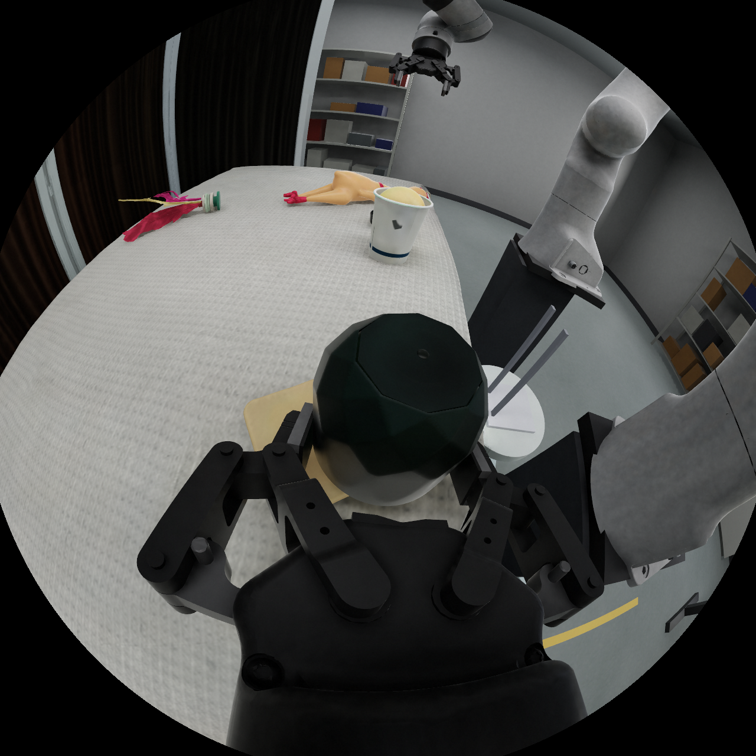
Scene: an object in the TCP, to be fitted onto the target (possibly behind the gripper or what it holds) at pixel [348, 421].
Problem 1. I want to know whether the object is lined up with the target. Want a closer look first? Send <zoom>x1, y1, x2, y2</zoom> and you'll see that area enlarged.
<zoom>90, 240, 560, 710</zoom>
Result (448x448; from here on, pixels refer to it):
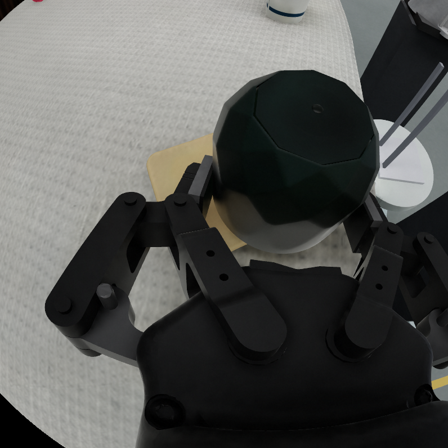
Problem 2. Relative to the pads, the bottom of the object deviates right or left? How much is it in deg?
1° right
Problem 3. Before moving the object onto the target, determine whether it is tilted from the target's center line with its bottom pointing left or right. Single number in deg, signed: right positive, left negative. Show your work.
Bottom at (280, 187)
50 mm back along its center line: (304, 135)
If it were straight, that would be at (304, 136)
The difference has a component of 0.7 px left
At about 2.44 px/mm, that's 0.7 / 2.44 = 0.3 mm
Its back end leans asin(0.3 / 50) = 0° that way
So: 0
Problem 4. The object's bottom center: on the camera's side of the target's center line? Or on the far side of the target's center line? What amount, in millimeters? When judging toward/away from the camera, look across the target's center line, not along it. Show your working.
Bottom at (280, 187), target at (246, 173)
Gap along the axis ≈ 9.8 mm
Pushed straight on, it lands at (277, 193)
Its miss has a component of 10.2 px towards the camera
Scale that way ≈ 1.48 px/mm
Offset = 10.2 / 1.48 = 6.9 mm
So: 6.9 mm to the camera's side
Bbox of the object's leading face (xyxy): [212, 133, 342, 253]
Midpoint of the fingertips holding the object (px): (282, 182)
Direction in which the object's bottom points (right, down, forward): [-0.18, 0.60, 0.78]
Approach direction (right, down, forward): [-0.18, 0.59, 0.79]
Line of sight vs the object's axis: 28°
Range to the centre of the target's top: 16.0 cm
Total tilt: 1°
